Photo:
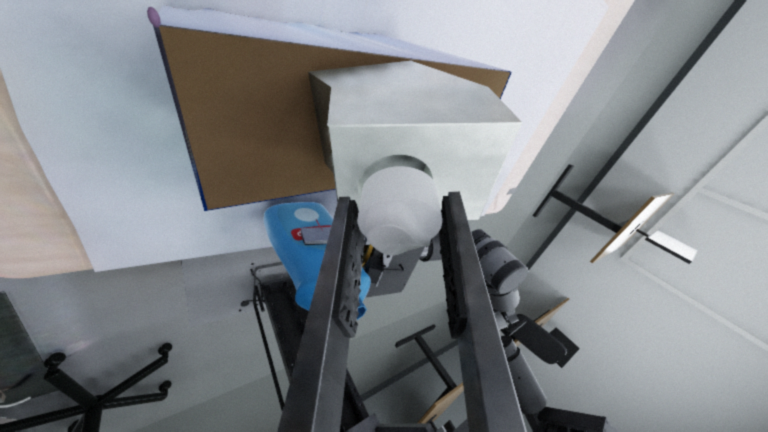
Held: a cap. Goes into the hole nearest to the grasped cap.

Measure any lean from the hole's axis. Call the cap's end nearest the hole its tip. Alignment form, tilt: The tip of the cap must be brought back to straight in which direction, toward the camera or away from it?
The tip must be brought back 4° away from the camera.
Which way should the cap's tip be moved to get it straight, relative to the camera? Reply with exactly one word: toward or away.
away
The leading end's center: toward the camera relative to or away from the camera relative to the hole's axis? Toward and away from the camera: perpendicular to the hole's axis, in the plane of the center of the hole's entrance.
Toward
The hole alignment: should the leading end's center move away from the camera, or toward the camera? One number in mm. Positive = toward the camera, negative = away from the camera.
-5.1
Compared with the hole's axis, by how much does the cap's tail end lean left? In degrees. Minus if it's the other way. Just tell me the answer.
9
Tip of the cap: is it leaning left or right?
Right.
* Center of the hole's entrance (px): (395, 187)
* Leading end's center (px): (399, 195)
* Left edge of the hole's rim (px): (359, 194)
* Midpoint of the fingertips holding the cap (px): (399, 216)
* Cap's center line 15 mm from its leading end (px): (399, 223)
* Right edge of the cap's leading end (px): (437, 191)
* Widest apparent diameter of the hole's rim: 76 px
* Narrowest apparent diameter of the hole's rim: 57 px
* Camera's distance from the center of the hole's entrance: 12.1 cm
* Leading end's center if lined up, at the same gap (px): (398, 203)
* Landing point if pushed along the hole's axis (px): (395, 178)
